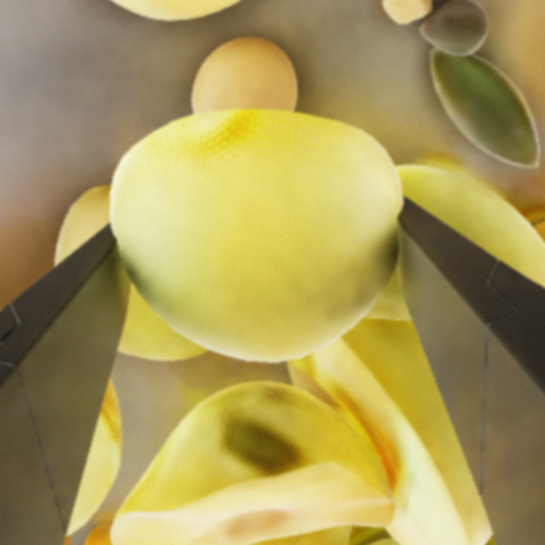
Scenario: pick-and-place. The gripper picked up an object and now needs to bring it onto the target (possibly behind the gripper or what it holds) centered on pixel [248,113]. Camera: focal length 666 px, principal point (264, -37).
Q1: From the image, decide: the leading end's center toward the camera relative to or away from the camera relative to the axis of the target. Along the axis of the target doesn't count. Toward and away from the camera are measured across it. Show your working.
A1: Leading end at (255, 201), target at (248, 113)
Gap along the axis ≈ 32.8 mm
Pushed straight on, it lands at (244, 137)
Its miss has a component of 22.8 px away from the camera
Scale that way ≈ 3.43 px/mm
Offset = 22.8 / 3.43 = 6.6 mm
=> away
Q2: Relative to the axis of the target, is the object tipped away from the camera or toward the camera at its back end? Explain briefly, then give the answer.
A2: If it were straight, the object would be seen about 31° from end-on
It's seen about 50° from end-on
Its back end leans 50 - 31 = 19° away from the camera, so its leading end points toward the camera
=> away
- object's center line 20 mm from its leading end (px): (258, 283)
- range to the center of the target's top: 18.5 cm
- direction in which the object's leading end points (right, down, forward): [-0.05, -0.50, 0.86]
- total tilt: 20 degrees
